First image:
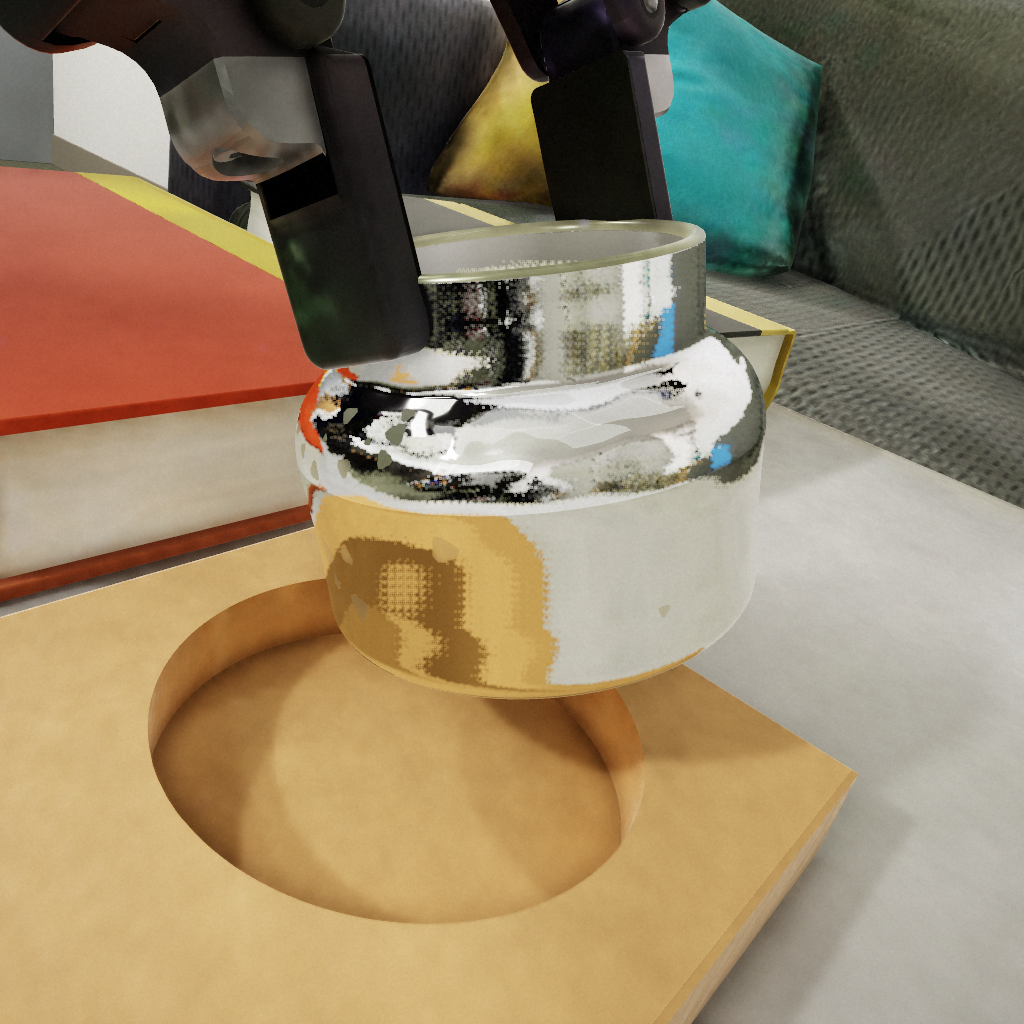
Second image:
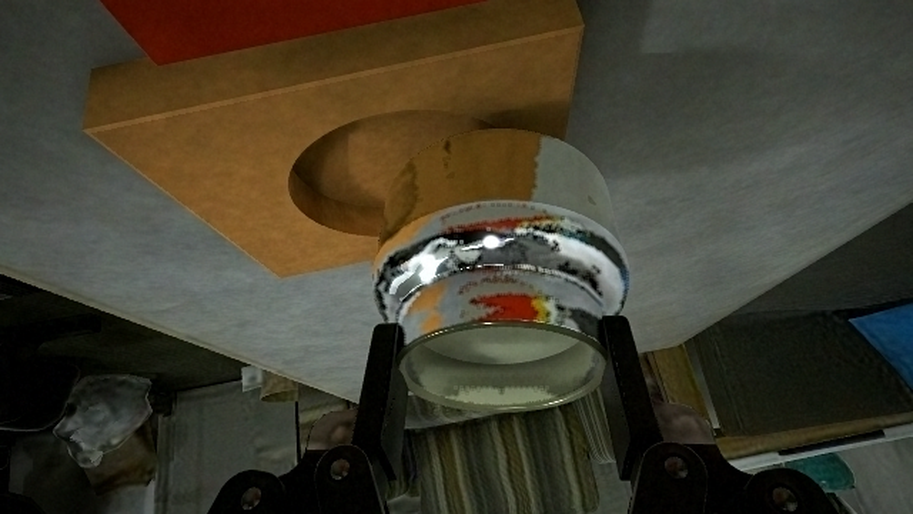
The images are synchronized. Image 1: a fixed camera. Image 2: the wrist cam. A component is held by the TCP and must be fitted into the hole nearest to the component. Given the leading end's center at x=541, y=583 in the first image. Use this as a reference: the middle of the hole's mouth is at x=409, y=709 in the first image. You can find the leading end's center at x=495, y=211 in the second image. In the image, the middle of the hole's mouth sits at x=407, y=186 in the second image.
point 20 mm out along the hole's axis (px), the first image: x=429, y=614
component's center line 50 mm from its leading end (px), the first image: x=519, y=320
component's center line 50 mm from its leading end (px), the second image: x=499, y=336
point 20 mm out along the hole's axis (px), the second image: x=414, y=234
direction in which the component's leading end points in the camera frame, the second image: [0.02, -0.80, 0.60]
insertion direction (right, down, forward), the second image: [-0.17, -0.91, 0.38]
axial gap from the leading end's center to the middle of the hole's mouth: 16.8 mm
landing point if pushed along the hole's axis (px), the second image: x=486, y=171
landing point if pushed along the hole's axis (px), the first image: x=522, y=654
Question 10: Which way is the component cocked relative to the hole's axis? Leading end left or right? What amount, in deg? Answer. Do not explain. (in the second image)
right, 9°
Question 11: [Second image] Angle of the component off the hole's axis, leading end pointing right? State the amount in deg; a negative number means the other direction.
9
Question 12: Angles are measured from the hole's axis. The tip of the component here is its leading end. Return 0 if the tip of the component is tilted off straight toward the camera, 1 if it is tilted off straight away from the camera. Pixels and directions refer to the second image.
1
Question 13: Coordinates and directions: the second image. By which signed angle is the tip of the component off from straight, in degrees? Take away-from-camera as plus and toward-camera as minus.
+15°
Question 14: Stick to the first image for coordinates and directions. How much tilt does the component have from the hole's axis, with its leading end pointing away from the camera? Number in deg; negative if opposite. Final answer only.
-1
